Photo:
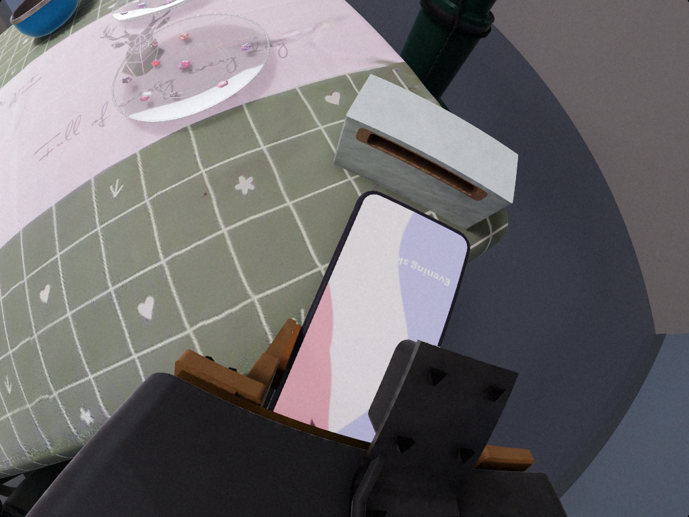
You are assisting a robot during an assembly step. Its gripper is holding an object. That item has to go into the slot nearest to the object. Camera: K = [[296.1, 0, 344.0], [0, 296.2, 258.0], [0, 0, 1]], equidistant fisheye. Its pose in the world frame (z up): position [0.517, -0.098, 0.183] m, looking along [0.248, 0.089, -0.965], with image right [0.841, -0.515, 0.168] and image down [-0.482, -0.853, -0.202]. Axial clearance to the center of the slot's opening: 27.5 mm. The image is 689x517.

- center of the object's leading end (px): [419, 213]
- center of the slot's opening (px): [424, 164]
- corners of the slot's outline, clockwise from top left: [370, 132], [479, 189], [470, 196], [366, 142]
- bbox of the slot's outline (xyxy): [366, 132, 479, 196]
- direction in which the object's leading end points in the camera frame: [0.38, -0.89, 0.25]
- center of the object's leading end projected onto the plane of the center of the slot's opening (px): [431, 176]

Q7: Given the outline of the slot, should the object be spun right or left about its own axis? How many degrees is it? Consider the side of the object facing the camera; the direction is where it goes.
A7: 1° right

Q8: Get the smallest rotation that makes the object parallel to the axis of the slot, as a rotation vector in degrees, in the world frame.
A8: [0, 0, 0]

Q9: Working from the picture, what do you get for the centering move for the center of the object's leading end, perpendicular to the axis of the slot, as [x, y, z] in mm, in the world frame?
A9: [-4.9, 6.7, 6.6]

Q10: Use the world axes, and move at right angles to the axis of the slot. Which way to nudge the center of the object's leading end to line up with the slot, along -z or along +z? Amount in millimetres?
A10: 6.6 mm +z

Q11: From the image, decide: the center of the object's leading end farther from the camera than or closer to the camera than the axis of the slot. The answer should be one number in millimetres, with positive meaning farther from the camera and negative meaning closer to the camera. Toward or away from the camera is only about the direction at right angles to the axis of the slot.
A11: 8.5

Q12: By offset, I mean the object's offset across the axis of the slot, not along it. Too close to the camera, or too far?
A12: Too far.
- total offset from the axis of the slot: 10.6 mm
